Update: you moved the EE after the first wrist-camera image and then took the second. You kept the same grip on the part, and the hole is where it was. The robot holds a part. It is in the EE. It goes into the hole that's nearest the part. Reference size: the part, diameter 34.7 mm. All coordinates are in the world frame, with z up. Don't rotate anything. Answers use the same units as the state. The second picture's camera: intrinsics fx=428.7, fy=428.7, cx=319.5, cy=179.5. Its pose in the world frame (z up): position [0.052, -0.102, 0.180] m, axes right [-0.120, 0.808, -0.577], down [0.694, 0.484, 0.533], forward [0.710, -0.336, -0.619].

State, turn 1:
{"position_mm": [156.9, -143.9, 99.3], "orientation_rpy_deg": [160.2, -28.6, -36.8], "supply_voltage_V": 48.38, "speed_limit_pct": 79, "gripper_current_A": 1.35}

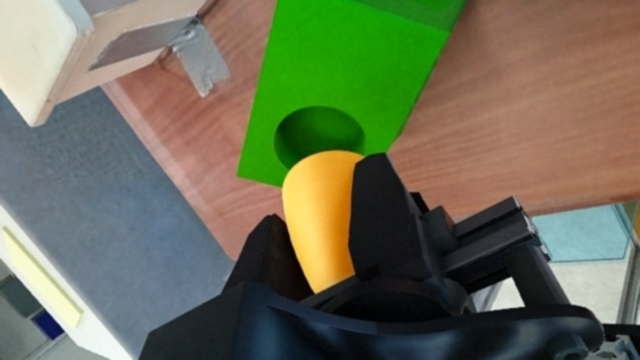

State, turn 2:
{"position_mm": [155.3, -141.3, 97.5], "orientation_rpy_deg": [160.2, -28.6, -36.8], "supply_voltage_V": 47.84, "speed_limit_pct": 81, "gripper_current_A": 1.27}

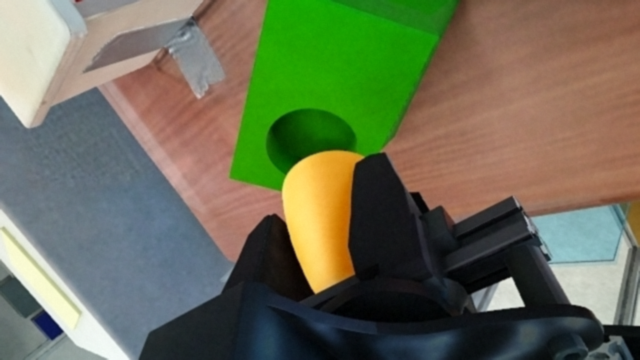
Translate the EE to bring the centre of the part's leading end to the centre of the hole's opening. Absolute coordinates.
[162.0, -163.2, 79.1]
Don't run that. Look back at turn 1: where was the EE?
[156.9, -143.9, 99.3]
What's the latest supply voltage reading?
47.84 V
